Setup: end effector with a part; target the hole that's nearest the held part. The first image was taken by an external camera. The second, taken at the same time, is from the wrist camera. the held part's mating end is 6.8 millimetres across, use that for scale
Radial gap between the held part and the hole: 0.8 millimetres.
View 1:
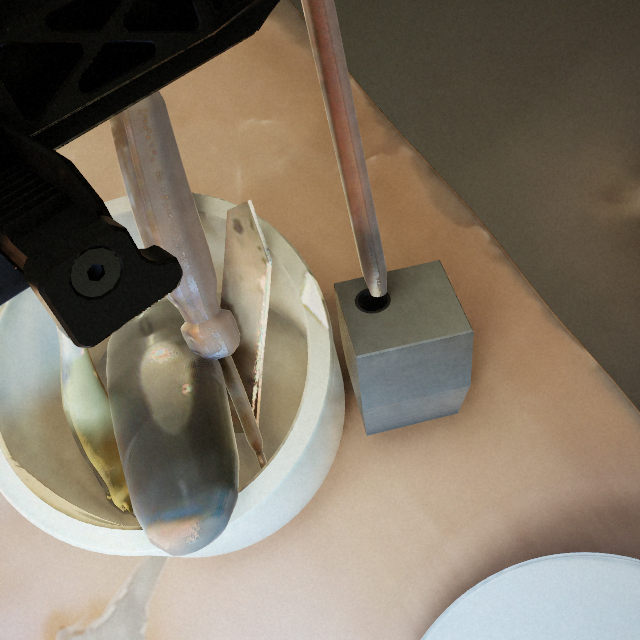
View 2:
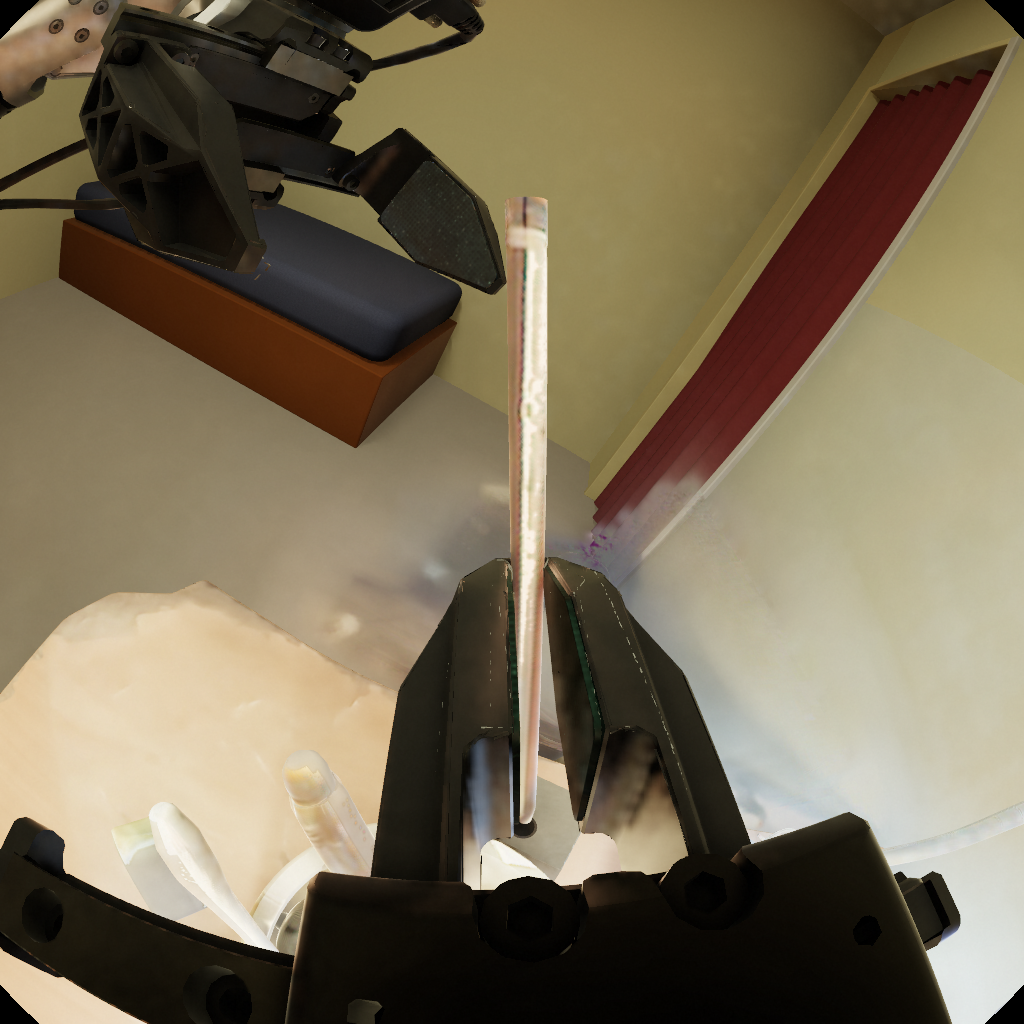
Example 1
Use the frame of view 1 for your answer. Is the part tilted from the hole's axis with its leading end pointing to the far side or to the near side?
Near side
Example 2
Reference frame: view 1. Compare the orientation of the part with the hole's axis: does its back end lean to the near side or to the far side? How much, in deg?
Far side, 7 degrees
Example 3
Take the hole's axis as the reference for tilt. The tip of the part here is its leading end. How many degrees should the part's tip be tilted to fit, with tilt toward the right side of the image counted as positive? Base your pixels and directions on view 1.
-6°
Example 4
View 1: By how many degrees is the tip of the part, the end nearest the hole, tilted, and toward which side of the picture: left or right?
6° to the right
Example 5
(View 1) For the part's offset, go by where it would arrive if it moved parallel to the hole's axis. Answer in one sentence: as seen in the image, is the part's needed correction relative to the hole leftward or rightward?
Its needed correction is leftward.
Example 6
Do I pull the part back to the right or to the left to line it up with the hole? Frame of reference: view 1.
left
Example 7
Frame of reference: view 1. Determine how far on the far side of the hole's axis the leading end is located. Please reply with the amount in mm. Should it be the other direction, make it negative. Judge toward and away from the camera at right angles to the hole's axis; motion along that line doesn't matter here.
0.9
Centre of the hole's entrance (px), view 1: [372, 300]
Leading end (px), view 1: [378, 291]
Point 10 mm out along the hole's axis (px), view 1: [370, 275]
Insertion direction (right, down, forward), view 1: [0.11, 0.67, 0.73]
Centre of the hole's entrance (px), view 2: [522, 825]
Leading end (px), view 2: [524, 818]
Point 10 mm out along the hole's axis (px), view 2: [527, 812]
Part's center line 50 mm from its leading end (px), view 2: [526, 730]
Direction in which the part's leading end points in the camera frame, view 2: [0.01, 0.91, 0.41]
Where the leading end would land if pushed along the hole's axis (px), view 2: [523, 821]
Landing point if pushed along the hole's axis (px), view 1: [379, 297]
